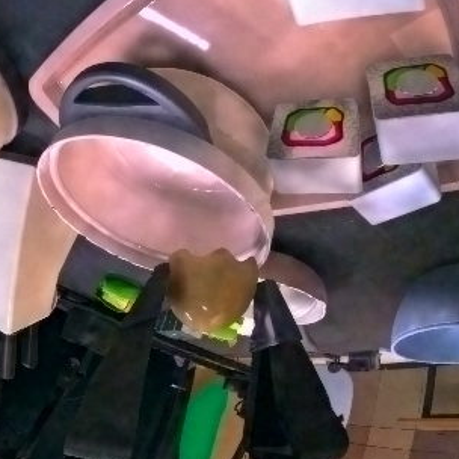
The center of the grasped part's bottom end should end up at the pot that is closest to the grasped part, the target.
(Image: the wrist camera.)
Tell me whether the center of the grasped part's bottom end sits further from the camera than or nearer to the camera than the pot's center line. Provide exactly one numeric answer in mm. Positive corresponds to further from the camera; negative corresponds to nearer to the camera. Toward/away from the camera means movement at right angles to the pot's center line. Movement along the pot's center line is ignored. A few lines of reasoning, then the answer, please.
Leading end at [211, 257], pot at [145, 225]
Gap along the axis ≈ 6.5 mm
Pushed straight in, it lands at [215, 244]
Its miss has a component of 6.4 px nearer to the camera
Scale that way ≈ 0.96 px/mm
Offset = 6.4 / 0.96 = 6.7 mm
Answer: -6.7
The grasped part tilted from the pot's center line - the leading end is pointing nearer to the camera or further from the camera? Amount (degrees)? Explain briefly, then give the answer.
If it were straight, the grasped part would be seen about 66° from end-on
It's seen about 69° from end-on
Its rear end leans 69 - 66 = 3° further from the camera, so its leading end points nearer to the camera
Answer: nearer, 3°
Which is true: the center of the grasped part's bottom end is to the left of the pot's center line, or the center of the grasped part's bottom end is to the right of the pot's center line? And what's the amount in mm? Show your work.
Leading end at [211, 257], pot at [145, 225]
Gap along the axis ≈ 6.5 mm
Pushed straight in, it lands at [215, 244]
Its miss has a component of 72.1 px to the right
Scale that way ≈ 2.18 px/mm
Offset = 72.1 / 2.18 = 33.1 mm
Answer: right, 33.1 mm
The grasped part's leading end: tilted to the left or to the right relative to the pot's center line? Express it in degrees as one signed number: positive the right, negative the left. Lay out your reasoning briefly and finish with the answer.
Leading end at [211, 257]
30 mm back along its center line: [199, 323]
If it were straight, that would be at [191, 320]
The difference has a component of 9.2 px to the right
At about 2.4 px/mm, that's 9.2 / 2.4 = 3.8 mm
Its rear end leans asin(3.8 / 30) = 7° that way, so its leading end points to the left
Answer: -7
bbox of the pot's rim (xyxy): [39, 138, 265, 279]
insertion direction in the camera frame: [0.32, -0.83, 0.45]
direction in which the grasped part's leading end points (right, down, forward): [0.20, -0.88, 0.42]
